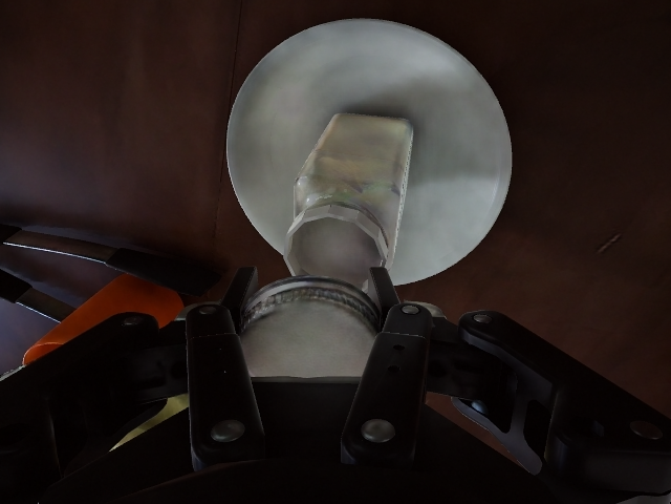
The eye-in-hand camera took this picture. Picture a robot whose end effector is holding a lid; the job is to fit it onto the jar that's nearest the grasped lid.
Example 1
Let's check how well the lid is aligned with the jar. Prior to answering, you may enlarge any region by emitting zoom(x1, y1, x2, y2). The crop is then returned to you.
zoom(210, 130, 470, 390)
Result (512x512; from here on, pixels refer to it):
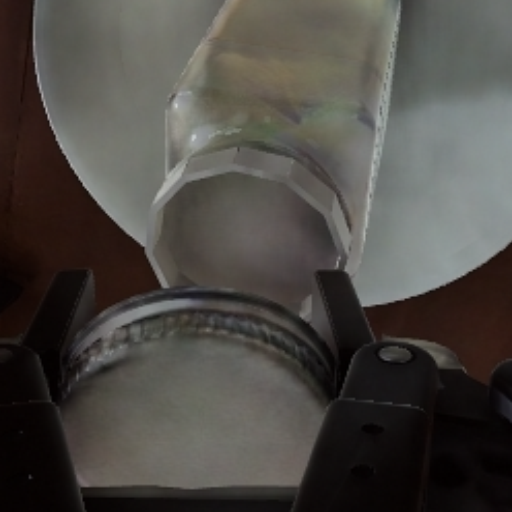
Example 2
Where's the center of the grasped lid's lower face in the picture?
[200, 395]
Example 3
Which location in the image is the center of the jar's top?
[243, 254]
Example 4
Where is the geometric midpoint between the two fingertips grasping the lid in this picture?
[202, 313]
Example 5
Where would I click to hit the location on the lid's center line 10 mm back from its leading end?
[197, 443]
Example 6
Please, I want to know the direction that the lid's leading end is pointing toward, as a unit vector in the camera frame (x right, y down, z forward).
[0.00, -0.57, 0.82]
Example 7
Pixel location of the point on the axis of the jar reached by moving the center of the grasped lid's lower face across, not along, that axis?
[198, 388]
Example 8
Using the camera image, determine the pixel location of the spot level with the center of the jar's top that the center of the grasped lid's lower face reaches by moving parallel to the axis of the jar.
[244, 261]
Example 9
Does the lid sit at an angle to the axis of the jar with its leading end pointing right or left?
left
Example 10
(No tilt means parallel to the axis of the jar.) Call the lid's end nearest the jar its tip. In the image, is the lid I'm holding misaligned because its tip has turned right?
No
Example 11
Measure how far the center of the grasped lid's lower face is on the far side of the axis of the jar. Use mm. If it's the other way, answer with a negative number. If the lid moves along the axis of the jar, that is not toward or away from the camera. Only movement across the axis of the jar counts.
1.5
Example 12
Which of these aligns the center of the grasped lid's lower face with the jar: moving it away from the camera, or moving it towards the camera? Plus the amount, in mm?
1.5 mm towards
